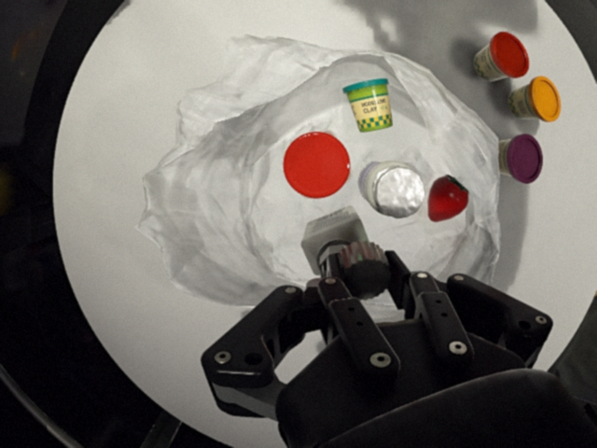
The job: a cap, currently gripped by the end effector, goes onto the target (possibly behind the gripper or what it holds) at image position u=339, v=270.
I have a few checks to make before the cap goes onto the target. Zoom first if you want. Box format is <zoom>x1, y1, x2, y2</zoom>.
<zoom>310, 200, 430, 320</zoom>
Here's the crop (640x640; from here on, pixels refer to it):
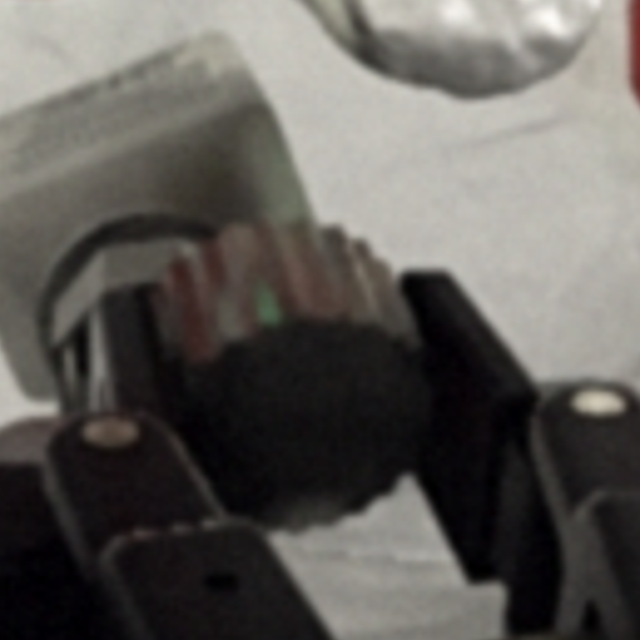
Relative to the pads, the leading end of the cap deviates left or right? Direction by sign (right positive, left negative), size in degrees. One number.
-1
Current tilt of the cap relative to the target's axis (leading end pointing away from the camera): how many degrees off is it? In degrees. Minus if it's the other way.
-14
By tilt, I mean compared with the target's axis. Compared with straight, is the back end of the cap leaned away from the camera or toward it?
Away from the camera
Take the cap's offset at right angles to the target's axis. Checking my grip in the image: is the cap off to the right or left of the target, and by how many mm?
Right, 14.7 mm
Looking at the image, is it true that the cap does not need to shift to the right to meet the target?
Yes
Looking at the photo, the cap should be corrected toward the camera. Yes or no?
No
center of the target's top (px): (157, 377)
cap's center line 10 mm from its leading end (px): (285, 384)
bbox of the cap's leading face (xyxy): [133, 215, 403, 439]
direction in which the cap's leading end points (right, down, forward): [0.02, -0.46, 0.89]
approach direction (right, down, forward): [0.10, -0.25, 0.96]
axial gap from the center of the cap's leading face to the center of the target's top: 8.4 mm
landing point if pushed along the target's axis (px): (262, 308)
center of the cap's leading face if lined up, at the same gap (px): (160, 405)
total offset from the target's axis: 16.0 mm
